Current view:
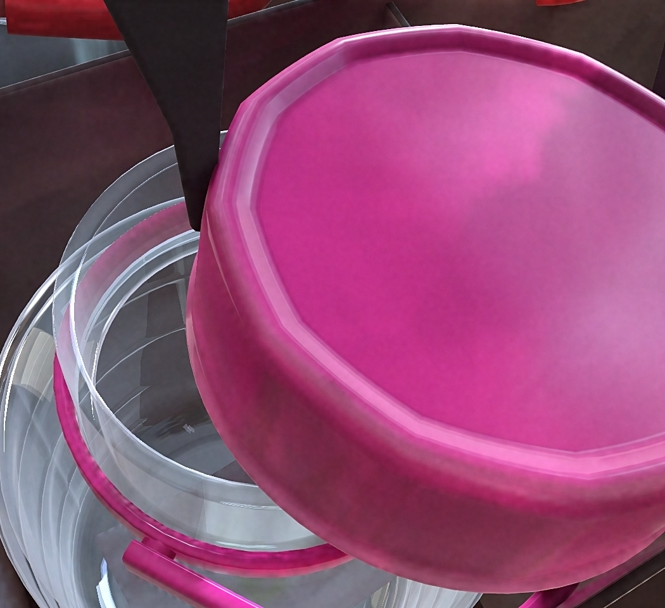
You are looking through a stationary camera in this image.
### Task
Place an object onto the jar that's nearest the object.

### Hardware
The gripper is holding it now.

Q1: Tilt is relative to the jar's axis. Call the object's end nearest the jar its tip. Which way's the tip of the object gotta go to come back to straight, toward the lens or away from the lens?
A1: Away
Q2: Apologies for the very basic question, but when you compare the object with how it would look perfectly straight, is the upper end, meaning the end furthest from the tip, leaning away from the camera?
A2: Yes
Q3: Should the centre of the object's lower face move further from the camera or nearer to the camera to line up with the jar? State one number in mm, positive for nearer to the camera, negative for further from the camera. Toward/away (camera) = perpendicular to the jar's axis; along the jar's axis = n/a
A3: -2.4
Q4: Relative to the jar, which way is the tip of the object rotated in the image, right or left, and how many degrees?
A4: Left, 2.3 degrees
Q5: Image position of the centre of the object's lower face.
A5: (448, 327)
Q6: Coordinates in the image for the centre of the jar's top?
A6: (272, 292)
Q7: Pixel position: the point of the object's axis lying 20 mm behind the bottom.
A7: (480, 270)
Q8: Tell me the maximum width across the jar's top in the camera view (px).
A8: 436
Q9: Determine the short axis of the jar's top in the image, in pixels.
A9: 377
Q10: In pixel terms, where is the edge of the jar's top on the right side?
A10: (485, 356)
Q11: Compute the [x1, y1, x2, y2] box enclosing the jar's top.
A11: [53, 127, 487, 505]
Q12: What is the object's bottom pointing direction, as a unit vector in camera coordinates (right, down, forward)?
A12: [-0.12, 0.56, 0.82]
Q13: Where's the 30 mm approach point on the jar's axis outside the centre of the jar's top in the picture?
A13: (281, 216)
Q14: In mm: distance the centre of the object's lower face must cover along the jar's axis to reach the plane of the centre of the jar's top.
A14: 11.3 mm
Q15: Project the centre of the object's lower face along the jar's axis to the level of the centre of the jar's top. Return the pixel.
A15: (436, 351)
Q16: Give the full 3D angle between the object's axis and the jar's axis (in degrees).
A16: 6.6
